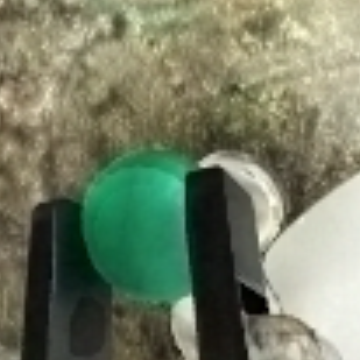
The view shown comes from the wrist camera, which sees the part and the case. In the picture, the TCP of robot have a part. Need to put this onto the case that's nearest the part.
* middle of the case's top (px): [228, 212]
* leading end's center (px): [159, 219]
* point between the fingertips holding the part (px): [141, 197]
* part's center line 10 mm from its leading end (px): [144, 237]
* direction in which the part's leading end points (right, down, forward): [0.31, -0.10, 0.95]
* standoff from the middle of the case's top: 34.6 mm
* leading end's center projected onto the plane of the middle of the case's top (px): [200, 174]

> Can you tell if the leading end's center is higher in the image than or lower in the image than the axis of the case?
higher

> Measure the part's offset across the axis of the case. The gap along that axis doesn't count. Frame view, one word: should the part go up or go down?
down

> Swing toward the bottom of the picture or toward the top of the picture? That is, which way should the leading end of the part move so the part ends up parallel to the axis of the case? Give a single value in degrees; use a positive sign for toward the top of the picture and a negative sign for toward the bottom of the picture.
-1
